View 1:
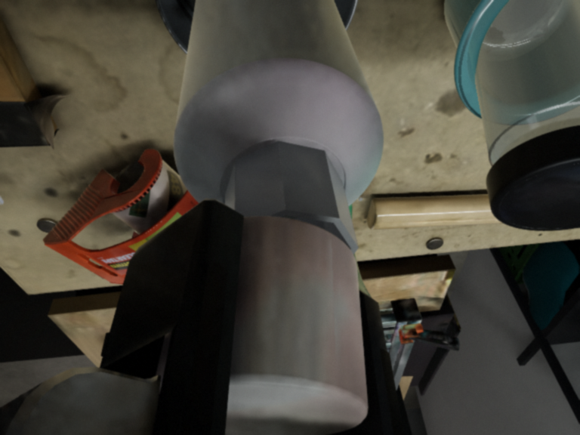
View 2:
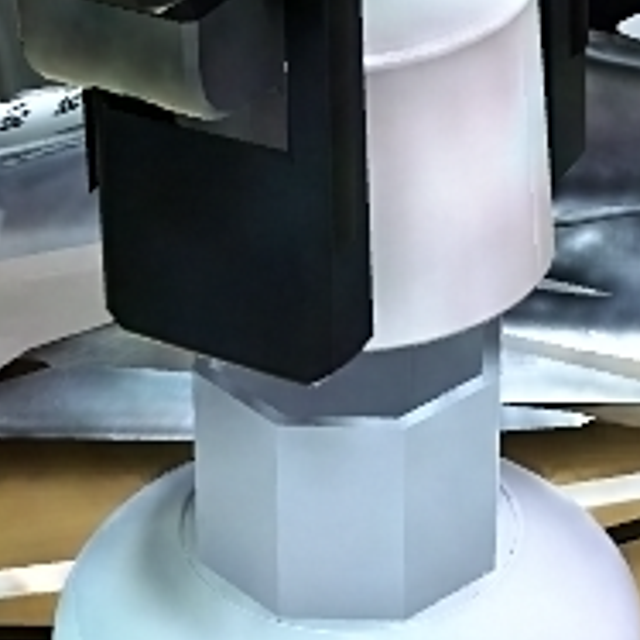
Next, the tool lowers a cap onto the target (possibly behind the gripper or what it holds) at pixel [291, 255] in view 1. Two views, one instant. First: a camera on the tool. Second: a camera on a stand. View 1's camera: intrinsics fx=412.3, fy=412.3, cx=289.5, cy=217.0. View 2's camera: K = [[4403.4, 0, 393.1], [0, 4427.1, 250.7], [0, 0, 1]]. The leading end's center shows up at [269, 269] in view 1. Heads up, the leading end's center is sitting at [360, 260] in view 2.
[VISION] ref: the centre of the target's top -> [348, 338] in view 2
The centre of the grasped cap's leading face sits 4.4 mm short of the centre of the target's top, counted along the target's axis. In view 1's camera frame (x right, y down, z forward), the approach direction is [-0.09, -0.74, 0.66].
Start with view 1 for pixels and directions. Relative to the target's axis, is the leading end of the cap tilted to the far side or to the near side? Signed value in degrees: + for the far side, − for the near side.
-2
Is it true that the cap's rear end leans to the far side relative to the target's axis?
yes
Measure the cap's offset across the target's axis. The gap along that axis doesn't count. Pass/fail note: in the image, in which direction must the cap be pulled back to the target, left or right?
Right
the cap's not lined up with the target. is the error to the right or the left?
to the left
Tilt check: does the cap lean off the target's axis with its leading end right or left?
right
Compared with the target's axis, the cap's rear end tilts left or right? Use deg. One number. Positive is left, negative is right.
7
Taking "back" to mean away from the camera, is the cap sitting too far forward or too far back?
too far forward
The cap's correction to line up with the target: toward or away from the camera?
Away
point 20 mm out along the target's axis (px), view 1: [302, 352]
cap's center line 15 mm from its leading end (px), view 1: [263, 347]
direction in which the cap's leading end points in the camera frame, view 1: [0.04, -0.78, 0.63]
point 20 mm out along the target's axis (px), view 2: [347, 132]
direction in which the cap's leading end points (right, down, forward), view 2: [0.08, 0.89, 0.46]
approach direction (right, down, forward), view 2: [0.00, 0.83, 0.55]
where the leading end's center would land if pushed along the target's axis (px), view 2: [360, 305]
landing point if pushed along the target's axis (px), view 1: [268, 250]
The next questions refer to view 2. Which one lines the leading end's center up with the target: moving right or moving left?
left
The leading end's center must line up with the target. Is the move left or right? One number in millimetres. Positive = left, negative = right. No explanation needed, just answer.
1
